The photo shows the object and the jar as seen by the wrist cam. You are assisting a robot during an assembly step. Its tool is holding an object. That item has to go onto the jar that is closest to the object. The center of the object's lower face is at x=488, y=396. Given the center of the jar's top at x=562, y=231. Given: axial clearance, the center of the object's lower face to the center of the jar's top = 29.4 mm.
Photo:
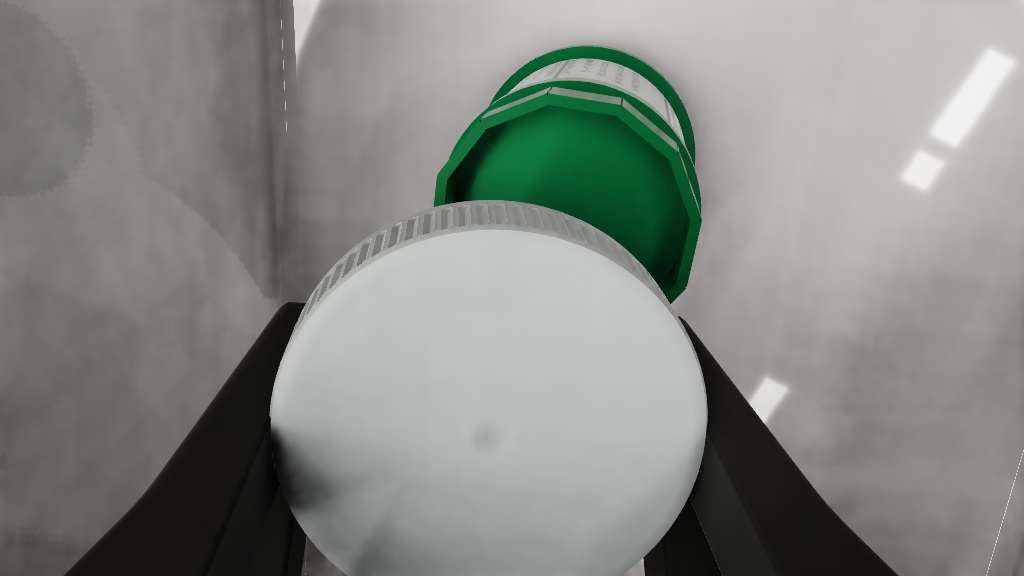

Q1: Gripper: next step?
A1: Tilt the object's tail end 11° left and 5° to the far side, pivoting on its leading end. Move the object 2 mm right and 10 mm to the near side. Then guide it straight on.
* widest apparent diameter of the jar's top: 271 px
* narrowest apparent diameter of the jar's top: 256 px
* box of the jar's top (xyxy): [431, 96, 699, 352]
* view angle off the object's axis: 26°
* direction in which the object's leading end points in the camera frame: [-0.06, -0.32, 0.94]
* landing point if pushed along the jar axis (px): x=525, y=294
